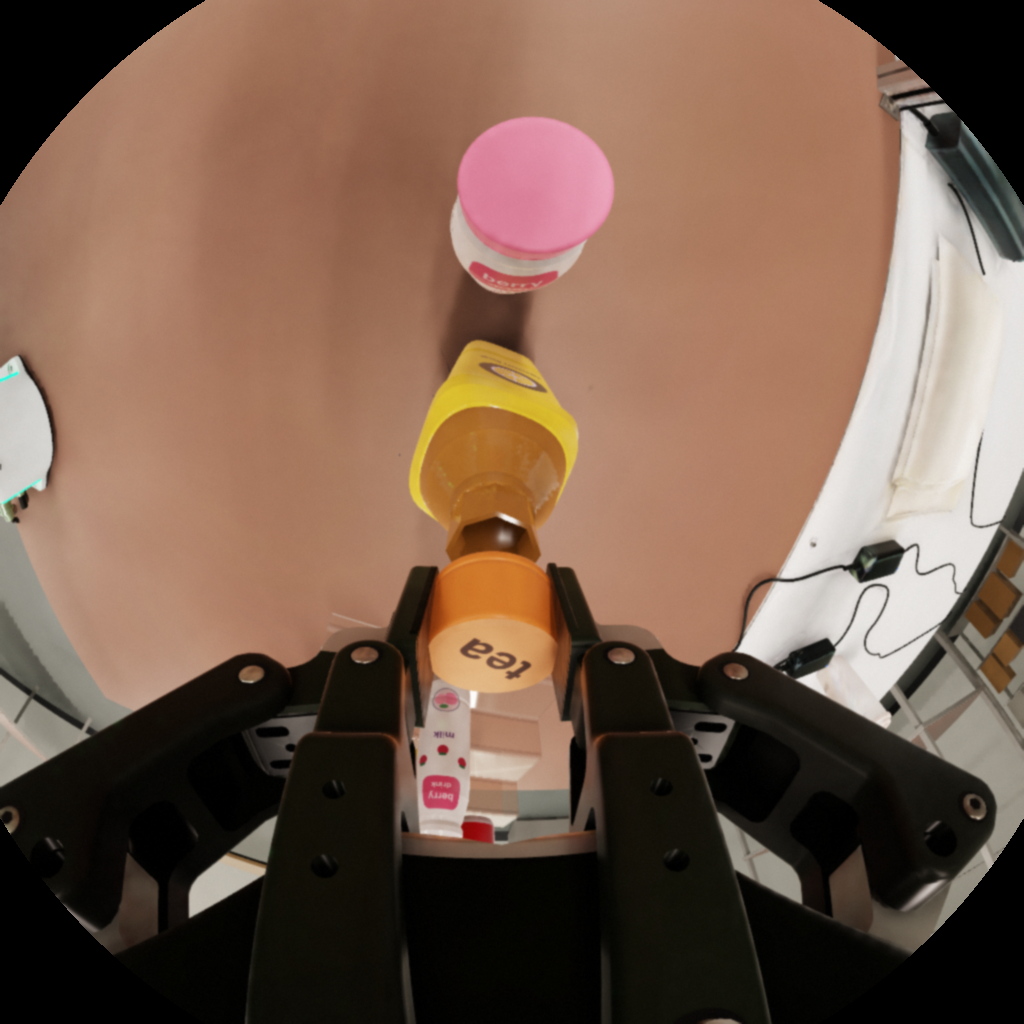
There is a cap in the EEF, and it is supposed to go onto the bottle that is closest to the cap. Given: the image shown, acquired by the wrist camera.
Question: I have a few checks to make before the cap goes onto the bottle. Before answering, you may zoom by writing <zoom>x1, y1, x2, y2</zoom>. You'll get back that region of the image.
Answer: <zoom>370, 500, 630, 760</zoom>
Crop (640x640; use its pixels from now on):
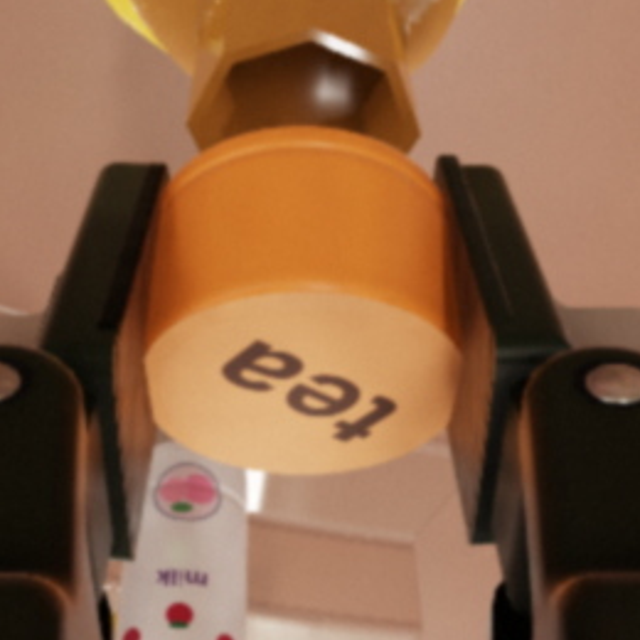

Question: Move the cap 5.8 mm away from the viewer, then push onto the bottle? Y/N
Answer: No. That move goes the wrong way. Swing the cap's back end 6 deg toward the viewer, pivoting on its leading end. Shift the cap 5.8 mm toward the viewer. Then guide it straight on.
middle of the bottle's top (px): (304, 130)
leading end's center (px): (301, 231)
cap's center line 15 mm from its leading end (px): (302, 346)
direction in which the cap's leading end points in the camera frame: [-0.04, -0.58, 0.81]
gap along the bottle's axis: 10.3 mm
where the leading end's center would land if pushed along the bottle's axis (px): (300, 171)
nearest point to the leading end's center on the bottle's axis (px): (306, 189)
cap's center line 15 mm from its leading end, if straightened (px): (303, 335)
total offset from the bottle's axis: 5.8 mm
